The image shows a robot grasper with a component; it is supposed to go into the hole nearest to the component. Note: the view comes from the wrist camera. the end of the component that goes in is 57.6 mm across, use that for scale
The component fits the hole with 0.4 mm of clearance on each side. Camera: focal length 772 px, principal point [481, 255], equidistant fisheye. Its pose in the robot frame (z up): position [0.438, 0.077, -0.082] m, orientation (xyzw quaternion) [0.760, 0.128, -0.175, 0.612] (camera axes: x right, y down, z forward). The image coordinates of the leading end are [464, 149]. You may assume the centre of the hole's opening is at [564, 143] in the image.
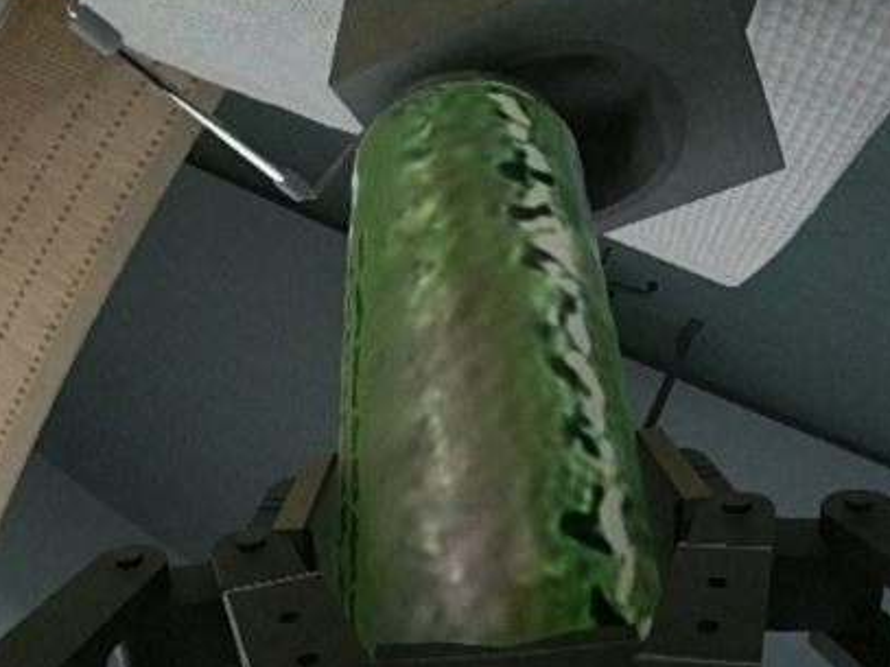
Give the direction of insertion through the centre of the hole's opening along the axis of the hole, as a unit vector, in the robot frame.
[-0.41, -0.47, -0.78]
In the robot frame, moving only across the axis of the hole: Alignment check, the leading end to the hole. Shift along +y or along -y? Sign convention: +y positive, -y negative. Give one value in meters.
-0.003
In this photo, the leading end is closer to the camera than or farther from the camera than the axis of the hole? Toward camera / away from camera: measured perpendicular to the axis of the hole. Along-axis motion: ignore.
Closer
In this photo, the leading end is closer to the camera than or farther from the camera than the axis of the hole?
Closer
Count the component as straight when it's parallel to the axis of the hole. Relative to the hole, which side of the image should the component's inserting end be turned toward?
Right
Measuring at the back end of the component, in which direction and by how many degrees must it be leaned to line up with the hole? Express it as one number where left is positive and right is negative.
+2°
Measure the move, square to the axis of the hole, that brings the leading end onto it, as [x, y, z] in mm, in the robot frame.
[24.2, -2.5, -11.3]
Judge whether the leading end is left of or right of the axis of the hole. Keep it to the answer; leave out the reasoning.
Left
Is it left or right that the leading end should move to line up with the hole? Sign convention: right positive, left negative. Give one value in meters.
0.026
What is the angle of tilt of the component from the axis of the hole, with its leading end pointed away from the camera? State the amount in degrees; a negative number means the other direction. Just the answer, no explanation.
-1
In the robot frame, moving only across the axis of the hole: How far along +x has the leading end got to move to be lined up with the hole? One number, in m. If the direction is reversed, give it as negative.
0.024
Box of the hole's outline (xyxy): [456, 54, 671, 218]
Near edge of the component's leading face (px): [451, 71]
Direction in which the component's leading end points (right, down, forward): [-0.06, -0.77, 0.64]
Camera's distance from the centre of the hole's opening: 20.8 cm
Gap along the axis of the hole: 0.004 m
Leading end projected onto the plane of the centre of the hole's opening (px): [464, 140]
